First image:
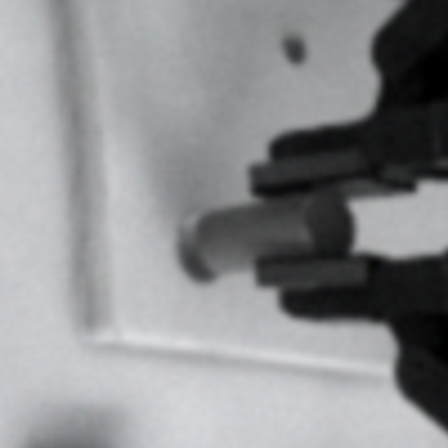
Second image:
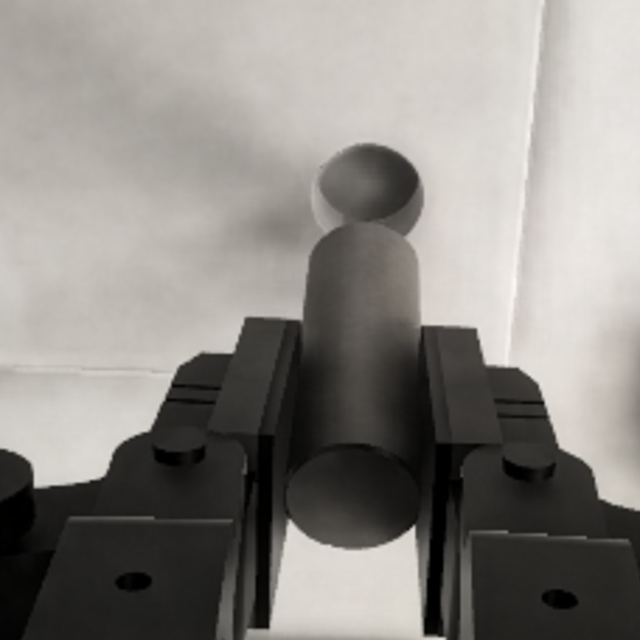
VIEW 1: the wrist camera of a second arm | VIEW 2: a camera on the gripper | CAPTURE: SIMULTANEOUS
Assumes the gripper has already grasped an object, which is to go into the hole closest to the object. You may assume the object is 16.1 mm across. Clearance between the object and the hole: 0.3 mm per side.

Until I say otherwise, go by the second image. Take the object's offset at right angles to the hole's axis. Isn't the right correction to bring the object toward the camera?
Yes
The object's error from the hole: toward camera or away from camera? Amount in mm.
Away from camera, 6 mm.
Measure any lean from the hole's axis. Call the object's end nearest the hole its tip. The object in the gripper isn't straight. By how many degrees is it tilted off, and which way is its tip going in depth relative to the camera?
10.6°, tip toward the camera
